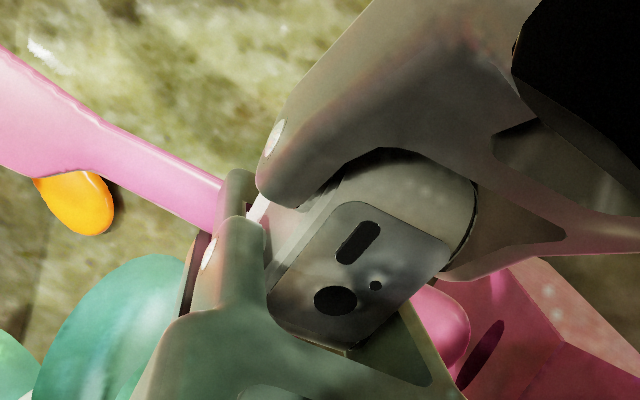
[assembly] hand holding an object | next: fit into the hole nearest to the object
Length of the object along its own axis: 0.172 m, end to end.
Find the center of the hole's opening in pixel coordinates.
[479, 356]
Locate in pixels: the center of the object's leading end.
[460, 356]
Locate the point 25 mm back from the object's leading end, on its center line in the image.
[376, 308]
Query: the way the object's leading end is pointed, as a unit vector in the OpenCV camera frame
[0.84, 0.51, 0.18]
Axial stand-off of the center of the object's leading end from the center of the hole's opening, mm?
8.8 mm
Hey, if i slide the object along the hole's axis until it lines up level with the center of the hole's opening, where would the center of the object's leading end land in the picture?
[492, 371]
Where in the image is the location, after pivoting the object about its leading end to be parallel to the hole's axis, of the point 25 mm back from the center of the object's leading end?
[369, 313]
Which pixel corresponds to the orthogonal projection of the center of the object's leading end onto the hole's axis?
[450, 342]
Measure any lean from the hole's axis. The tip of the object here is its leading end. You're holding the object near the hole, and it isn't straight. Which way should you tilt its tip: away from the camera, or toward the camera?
toward
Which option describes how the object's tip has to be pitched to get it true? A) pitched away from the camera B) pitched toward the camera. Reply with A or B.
B
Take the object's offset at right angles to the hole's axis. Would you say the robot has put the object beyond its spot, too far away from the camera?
No
